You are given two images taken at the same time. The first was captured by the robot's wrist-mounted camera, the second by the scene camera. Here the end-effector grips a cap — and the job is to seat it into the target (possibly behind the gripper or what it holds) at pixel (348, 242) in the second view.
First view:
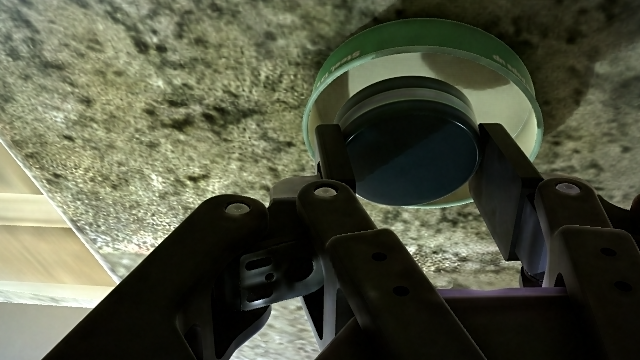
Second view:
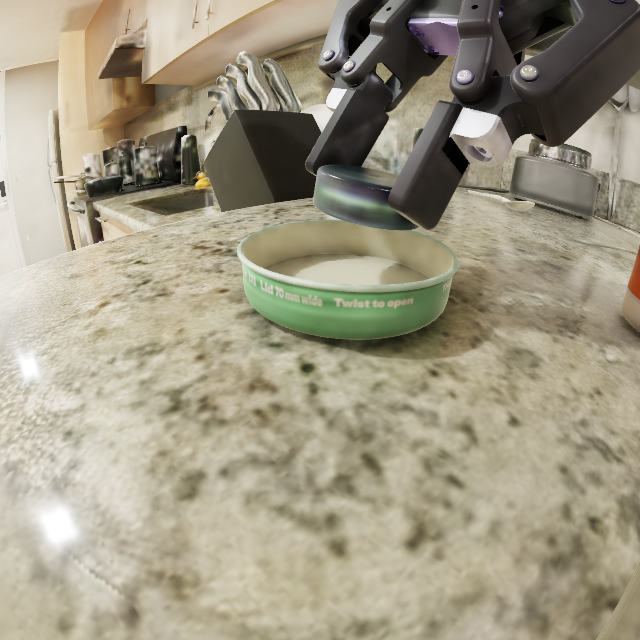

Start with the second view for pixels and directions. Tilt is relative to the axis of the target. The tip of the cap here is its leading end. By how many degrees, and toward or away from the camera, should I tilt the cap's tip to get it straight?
4 degrees, toward the camera.
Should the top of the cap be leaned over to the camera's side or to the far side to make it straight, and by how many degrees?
To the far side, 4 degrees.
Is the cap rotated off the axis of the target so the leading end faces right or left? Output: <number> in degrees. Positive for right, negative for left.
-7
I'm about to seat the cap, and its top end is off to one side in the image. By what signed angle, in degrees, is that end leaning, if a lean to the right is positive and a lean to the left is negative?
7°
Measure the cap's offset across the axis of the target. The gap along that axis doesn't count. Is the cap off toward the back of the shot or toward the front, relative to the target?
Toward the back
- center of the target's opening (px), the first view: [418, 140]
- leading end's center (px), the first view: [403, 128]
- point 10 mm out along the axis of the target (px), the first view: [417, 165]
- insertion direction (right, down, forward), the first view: [0.13, -0.79, 0.60]
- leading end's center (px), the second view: [367, 211]
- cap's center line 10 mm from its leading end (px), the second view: [372, 185]
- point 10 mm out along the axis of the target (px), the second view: [350, 213]
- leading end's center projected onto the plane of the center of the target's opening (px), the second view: [366, 233]
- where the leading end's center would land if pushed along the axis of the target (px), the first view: [404, 107]
